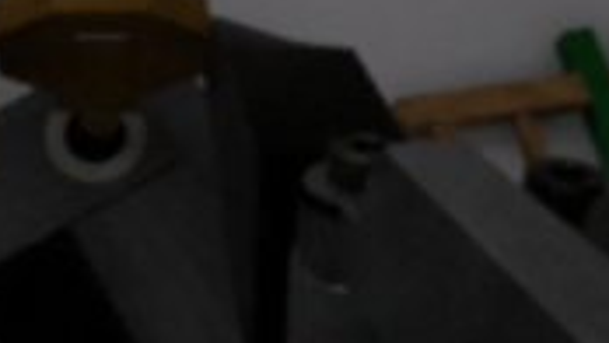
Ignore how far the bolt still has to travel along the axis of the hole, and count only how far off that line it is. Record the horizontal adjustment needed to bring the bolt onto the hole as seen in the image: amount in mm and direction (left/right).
0.8 mm left

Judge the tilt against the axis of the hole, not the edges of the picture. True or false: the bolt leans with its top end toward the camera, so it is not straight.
True
